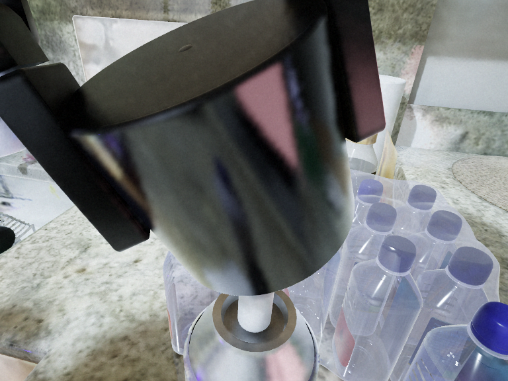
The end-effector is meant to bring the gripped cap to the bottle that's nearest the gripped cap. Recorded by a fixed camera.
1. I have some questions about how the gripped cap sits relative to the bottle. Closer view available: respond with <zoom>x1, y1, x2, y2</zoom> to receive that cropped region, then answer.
<zoom>100, 50, 410, 360</zoom>
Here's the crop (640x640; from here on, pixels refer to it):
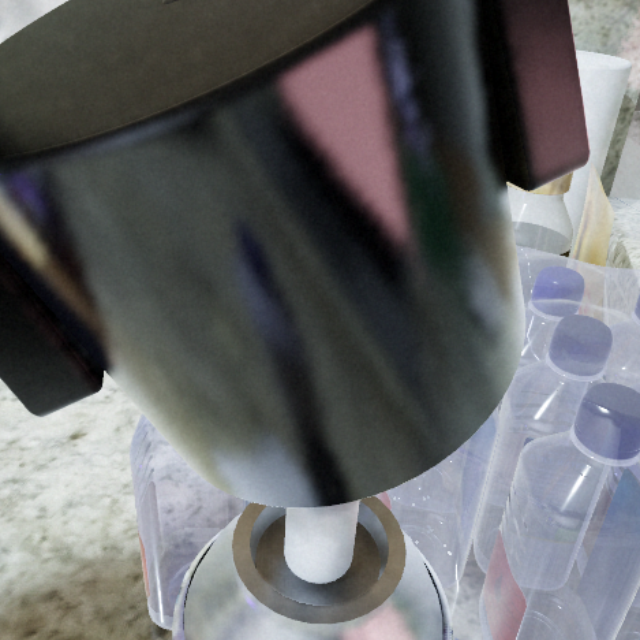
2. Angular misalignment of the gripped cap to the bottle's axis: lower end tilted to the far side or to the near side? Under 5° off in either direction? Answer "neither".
Far side
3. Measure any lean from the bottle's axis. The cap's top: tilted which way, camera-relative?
Toward the camera.
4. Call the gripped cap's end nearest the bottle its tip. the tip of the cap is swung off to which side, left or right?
right
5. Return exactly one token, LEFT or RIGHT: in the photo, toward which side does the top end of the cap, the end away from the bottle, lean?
LEFT
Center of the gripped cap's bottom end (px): (331, 332)
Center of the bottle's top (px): (323, 481)
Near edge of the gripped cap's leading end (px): (340, 505)
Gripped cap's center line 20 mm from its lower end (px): (281, 222)
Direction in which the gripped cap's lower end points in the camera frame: [0.32, 0.70, 0.64]
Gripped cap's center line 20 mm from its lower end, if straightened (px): (342, 195)
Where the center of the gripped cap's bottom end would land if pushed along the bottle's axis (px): (320, 480)
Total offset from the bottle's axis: 1 mm
